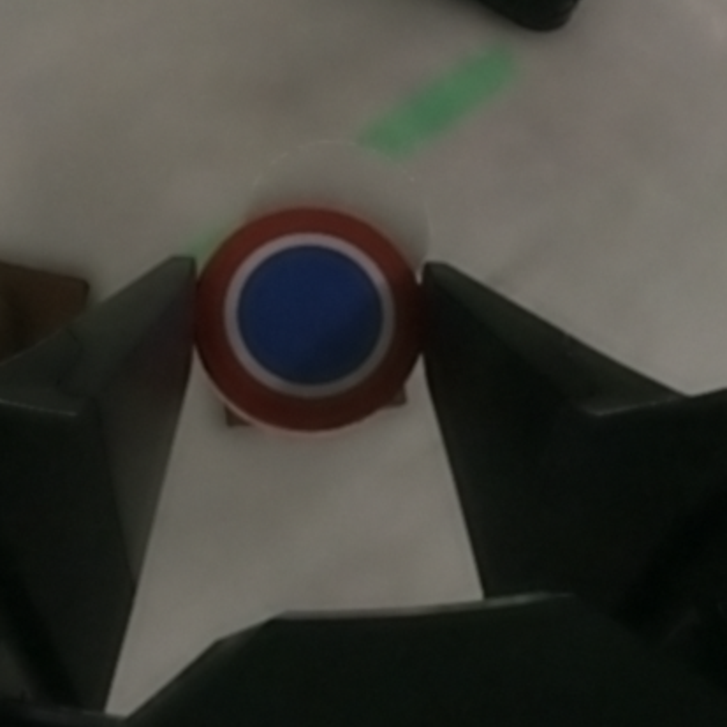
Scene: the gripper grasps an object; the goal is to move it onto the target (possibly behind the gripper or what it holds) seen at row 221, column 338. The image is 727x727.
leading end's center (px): [304, 331]
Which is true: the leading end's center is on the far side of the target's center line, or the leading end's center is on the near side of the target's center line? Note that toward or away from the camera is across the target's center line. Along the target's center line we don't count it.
near side
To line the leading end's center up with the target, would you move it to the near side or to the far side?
far side
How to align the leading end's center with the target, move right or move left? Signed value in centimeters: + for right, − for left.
+0.04
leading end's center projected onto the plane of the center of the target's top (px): [303, 333]
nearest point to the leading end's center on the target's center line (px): [339, 218]
